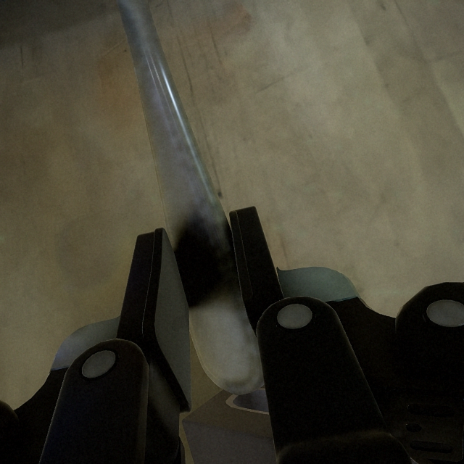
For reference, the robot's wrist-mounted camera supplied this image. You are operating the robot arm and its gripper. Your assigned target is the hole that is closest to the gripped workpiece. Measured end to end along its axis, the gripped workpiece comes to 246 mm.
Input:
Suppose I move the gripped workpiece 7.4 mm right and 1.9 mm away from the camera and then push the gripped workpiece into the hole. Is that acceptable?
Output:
Yes. It's already straight, so go ahead.
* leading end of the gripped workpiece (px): (242, 391)
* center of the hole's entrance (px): (276, 401)
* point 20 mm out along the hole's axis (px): (254, 325)
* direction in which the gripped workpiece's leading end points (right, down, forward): [0.28, 0.96, 0.03]
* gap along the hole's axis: 5.8 mm
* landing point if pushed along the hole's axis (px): (249, 413)
